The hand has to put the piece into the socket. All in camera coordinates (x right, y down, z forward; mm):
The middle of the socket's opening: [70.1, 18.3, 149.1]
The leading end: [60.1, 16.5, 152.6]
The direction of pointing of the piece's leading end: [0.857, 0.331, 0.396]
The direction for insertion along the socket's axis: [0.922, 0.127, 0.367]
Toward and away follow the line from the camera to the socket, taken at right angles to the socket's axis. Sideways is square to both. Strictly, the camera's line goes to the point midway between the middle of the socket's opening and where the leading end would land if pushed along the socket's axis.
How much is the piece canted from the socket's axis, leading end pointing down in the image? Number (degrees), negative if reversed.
12
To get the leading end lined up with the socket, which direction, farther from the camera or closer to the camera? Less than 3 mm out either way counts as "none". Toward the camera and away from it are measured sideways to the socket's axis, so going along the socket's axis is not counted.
closer
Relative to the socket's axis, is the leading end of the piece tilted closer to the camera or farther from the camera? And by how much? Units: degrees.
farther, 3°
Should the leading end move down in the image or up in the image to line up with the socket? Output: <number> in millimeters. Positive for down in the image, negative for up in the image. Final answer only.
1.0
